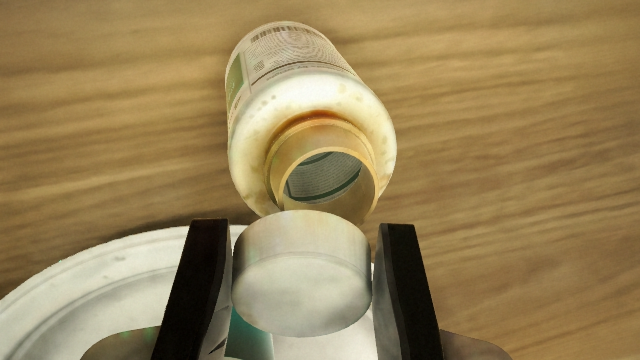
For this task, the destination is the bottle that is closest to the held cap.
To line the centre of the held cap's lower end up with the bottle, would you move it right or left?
right

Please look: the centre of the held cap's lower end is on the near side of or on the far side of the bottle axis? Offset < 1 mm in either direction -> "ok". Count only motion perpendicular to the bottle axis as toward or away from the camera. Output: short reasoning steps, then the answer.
Leading end at (302, 254), bottle at (329, 194)
Gap along the axis ≈ 10.1 mm
Pushed straight on, it lands at (296, 230)
Its miss has a component of 23.9 px to the far side
Scale that way ≈ 4.01 px/mm
Offset = 23.9 / 4.01 = 6.0 mm
So: far side

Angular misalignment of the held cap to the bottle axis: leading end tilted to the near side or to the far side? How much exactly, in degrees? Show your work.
Leading end at (302, 254)
10 mm back along its center line: (302, 295)
If it were straight, that would be at (309, 283)
The difference has a component of 10.9 px to the far side
At about 4.31 px/mm, that's 10.9 / 4.31 = 2.5 mm
Its rear end leans asin(2.5 / 10) = 14° that way, so its leading end points to the near side
So: near side, 14°

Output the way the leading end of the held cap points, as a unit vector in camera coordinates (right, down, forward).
[-0.02, -0.68, 0.74]

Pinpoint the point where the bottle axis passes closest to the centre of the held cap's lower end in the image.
(338, 217)
